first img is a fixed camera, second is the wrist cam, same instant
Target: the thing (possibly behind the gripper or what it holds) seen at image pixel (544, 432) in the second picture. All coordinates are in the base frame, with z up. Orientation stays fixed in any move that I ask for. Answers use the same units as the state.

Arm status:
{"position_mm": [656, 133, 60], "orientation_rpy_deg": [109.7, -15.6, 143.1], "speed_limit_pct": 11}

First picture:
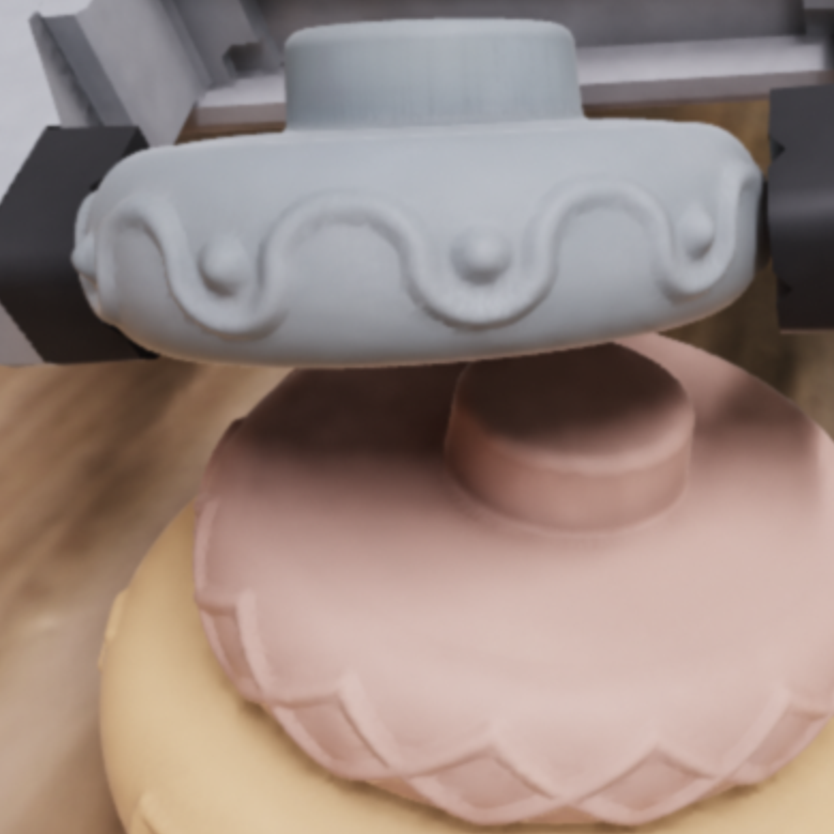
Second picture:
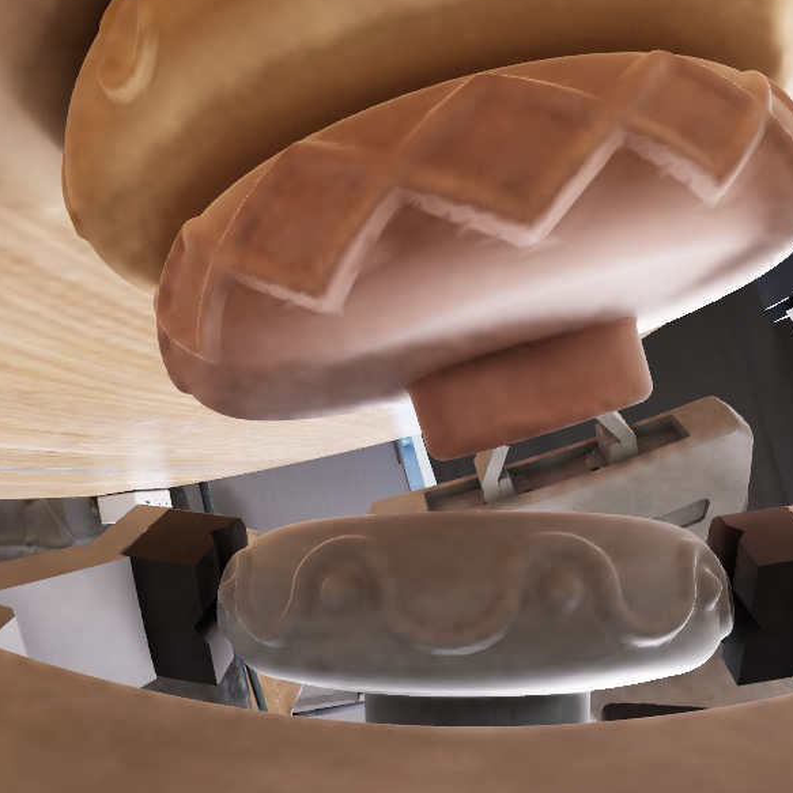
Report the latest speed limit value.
11%
